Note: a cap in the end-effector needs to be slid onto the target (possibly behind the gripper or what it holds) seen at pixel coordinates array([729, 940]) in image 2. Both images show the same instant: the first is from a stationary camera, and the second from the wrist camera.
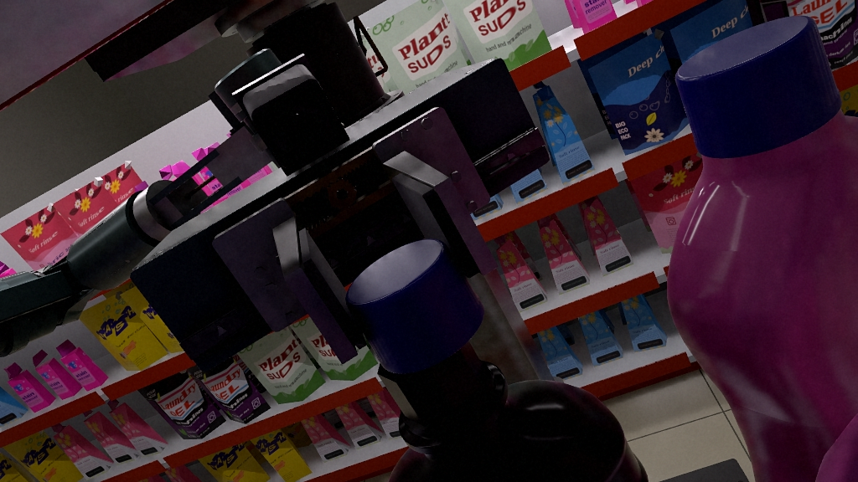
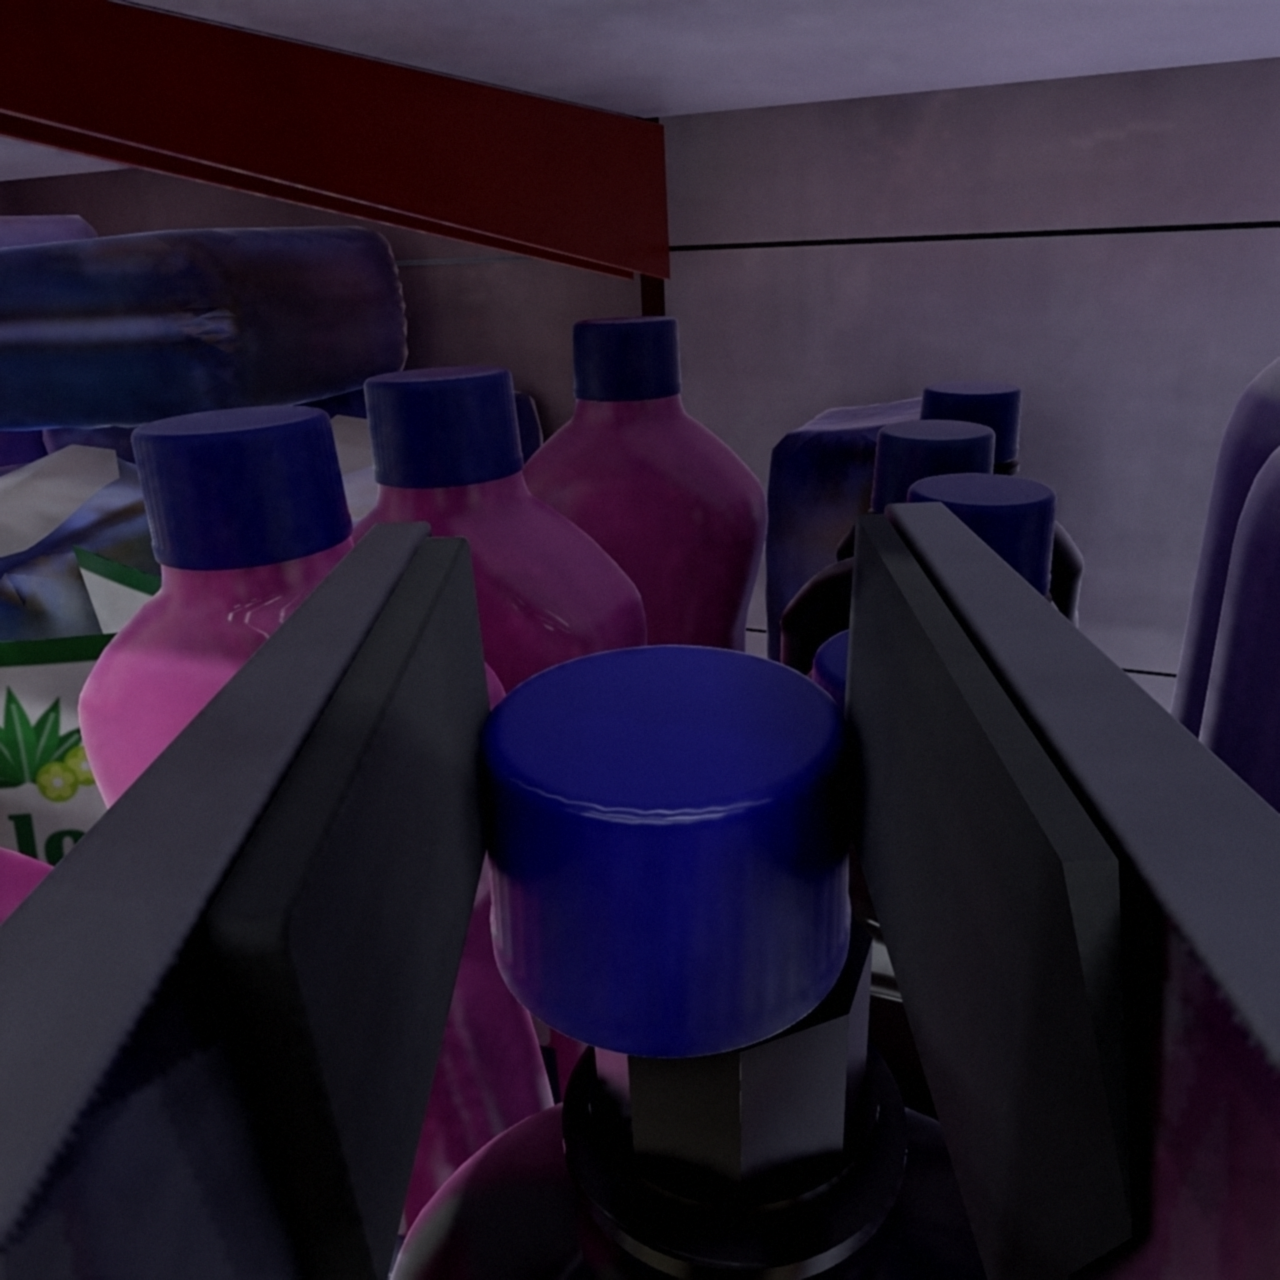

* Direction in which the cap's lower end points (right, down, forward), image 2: [0.04, 0.92, 0.40]

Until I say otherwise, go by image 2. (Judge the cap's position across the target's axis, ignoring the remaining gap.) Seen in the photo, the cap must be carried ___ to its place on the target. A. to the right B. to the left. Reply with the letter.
A

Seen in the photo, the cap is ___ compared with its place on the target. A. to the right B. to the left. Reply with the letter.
B

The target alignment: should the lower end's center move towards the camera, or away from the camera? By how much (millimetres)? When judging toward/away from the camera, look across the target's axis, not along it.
0.1 mm towards
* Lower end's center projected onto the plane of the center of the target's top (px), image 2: (670, 939)

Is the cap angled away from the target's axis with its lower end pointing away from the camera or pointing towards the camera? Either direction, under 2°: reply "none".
none
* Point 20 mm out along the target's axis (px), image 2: (726, 721)
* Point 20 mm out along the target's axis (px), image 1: (378, 283)

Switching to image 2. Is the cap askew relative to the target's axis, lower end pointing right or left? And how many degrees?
0°
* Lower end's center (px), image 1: (431, 332)
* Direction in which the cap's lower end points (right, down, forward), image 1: [0.46, 0.82, 0.34]
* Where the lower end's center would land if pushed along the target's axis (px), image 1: (435, 338)
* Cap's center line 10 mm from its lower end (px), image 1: (412, 300)
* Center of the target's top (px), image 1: (418, 348)
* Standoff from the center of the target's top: 1.9 mm
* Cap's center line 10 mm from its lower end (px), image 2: (666, 817)
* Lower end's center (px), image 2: (670, 921)

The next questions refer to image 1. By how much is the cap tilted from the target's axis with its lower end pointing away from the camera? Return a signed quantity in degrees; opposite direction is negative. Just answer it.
-1

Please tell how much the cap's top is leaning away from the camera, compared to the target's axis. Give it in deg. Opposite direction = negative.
1
